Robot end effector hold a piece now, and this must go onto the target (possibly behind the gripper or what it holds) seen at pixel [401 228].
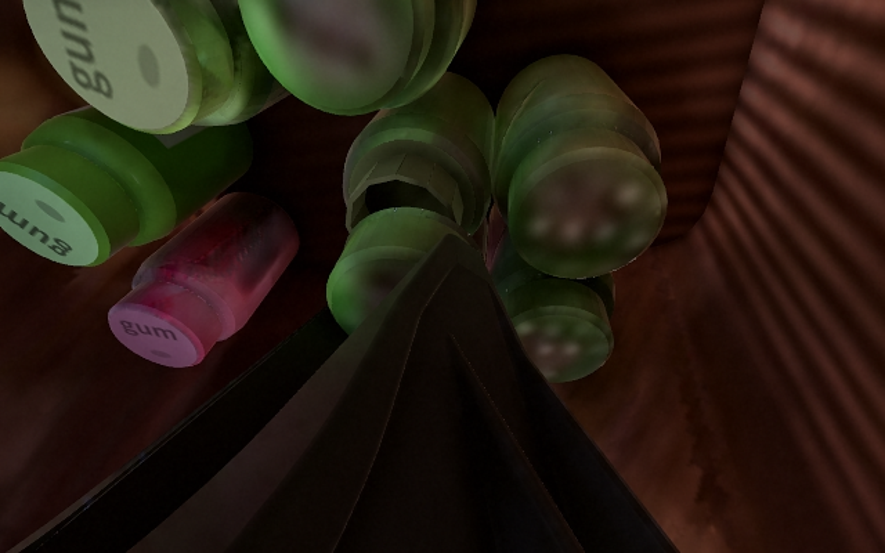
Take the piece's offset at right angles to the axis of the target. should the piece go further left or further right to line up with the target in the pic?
further left
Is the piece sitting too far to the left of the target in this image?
No
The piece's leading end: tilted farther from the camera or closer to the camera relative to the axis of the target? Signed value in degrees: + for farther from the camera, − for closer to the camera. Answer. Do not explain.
0
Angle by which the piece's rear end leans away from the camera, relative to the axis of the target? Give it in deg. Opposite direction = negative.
0
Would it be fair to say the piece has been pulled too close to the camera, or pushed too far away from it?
pushed
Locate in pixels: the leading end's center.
x=413, y=270
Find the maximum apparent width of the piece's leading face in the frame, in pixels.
145
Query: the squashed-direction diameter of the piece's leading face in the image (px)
110
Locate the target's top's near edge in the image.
x=417, y=178
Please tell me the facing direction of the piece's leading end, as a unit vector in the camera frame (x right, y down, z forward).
[0.12, -0.63, 0.76]
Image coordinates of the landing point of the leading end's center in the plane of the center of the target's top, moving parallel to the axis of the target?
x=419, y=253
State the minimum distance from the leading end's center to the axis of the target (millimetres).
9.3
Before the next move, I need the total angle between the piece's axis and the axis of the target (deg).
0
